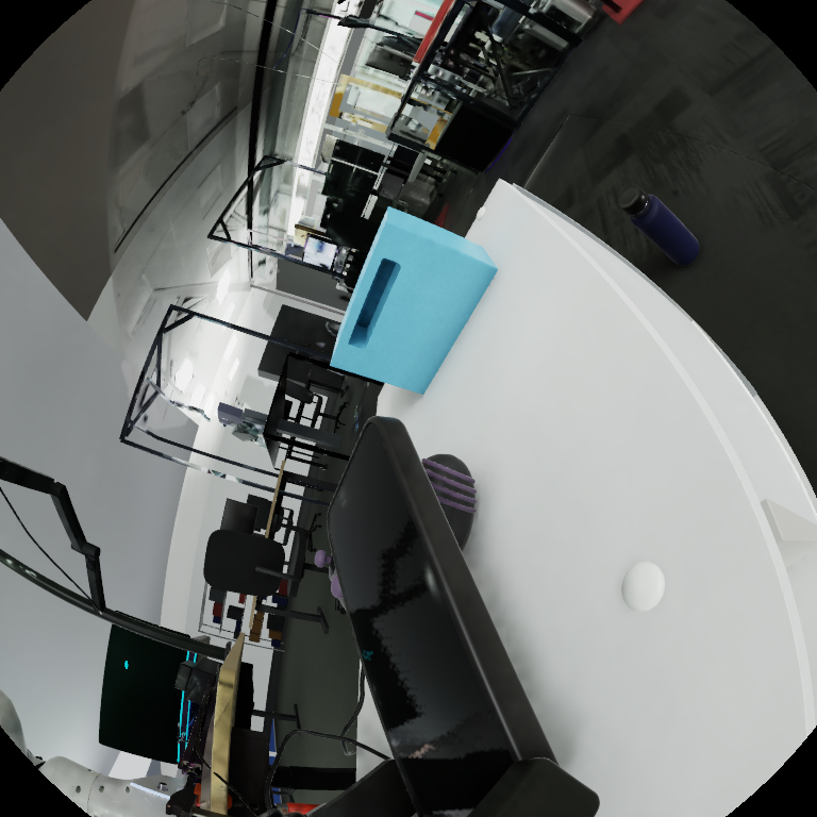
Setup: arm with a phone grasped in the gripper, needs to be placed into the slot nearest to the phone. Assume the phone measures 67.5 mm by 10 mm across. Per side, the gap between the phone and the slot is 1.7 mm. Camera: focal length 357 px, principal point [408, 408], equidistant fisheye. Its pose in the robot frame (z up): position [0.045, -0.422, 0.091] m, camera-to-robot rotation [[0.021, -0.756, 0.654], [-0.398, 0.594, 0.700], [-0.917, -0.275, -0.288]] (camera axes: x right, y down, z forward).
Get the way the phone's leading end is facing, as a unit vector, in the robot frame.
[0.94, 0.21, 0.27]

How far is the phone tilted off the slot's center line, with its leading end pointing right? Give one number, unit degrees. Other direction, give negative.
-17

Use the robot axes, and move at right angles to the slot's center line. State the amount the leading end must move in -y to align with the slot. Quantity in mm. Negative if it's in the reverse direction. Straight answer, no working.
-0.4

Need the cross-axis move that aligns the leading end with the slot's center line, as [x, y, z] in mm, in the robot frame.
[0.0, 0.4, -0.1]

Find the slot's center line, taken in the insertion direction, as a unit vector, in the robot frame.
[0.99, 0.12, 0.00]

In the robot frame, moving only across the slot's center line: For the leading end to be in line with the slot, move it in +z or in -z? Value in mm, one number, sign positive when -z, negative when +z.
+0.1
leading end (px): [354, 470]
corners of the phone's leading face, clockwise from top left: [367, 413], [393, 416], [346, 511], [325, 511]
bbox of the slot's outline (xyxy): [347, 257, 402, 349]
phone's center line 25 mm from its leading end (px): [371, 526]
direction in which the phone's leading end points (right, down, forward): [-0.31, -0.66, 0.68]
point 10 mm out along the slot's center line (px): [372, 313]
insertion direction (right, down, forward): [-0.03, -0.68, 0.73]
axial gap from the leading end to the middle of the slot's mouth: 136.2 mm
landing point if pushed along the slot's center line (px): [373, 305]
